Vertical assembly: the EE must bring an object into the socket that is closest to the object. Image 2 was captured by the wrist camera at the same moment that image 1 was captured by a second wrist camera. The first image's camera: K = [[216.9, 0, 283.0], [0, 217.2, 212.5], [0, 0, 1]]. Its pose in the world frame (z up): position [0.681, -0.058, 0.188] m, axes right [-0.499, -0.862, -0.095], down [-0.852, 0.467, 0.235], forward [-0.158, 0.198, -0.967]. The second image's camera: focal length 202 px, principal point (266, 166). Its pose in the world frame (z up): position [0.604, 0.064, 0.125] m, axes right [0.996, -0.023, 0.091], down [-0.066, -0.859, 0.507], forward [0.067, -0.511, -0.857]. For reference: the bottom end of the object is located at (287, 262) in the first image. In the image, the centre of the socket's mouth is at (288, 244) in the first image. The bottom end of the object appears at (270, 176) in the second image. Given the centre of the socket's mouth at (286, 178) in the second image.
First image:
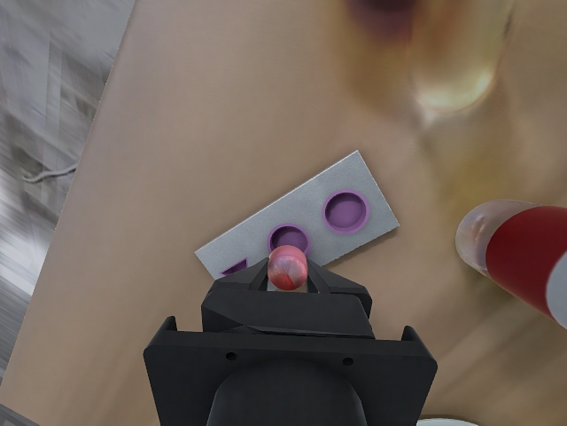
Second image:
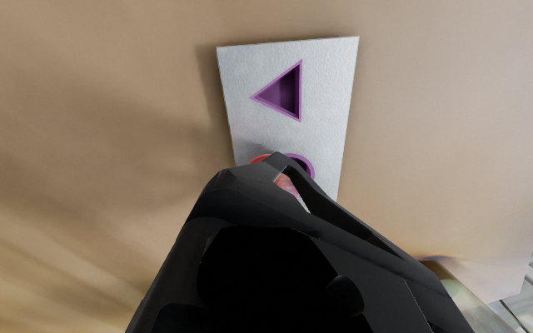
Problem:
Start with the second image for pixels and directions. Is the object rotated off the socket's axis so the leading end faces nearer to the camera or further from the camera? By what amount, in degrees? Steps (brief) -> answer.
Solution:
If it were straight, the object would be seen about 34° from end-on
It's seen about 35° from end-on
Its tail end leans 35 - 34 = 1° further from the camera, so its leading end points nearer to the camera
Answer: nearer, 1°

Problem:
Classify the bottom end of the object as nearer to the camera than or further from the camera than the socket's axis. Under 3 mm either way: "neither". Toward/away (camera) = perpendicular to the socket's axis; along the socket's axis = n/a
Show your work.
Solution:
The second image: leading end at (270, 176), socket at (286, 178)
The first image: leading end at (287, 262), socket at (288, 244)
Let g be the gap along the axis, d the offset away from the second image's camera, and s the offset to the right in the second image
s ≈ -9.6 mm
In the second image it looks -4.1 mm out along the axis: 0.58 g + 0.81 d + 0.05 s = -4.1
In the first image it looks 14.9 mm out along the axis: 0.38 g - 0.73 d - 0.57 s = 14.9
Solving: g = 6.8 mm, d = -9.4 mm
Answer: nearer

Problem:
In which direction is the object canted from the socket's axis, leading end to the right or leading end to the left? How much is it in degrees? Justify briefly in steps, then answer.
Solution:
Leading end at (270, 176)
10 mm back along its center line: (270, 186)
If it were straight, that would be at (272, 186)
The difference has a component of 1.6 px to the left
At about 1.73 px/mm, that's 1.6 / 1.73 = 0.9 mm
Its tail end leans asin(0.9 / 10) = 5° that way, so its leading end points to the right
Answer: right, 5°

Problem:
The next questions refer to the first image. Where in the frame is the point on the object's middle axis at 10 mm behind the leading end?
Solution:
(287, 269)

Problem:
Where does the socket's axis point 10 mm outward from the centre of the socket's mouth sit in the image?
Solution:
(288, 249)

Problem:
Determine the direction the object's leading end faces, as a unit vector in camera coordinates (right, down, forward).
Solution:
[0.03, -0.30, 0.95]

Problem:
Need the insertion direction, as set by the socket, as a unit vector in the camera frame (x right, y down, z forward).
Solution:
[0.09, -0.24, 0.97]

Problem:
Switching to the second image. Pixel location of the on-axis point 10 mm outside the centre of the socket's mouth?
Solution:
(288, 187)

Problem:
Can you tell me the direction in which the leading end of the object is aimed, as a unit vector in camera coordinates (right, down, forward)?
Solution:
[0.00, -0.53, 0.85]

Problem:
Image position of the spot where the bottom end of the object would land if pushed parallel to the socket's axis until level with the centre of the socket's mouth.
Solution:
(269, 170)

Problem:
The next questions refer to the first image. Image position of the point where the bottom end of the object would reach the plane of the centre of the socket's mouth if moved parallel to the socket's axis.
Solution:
(288, 259)
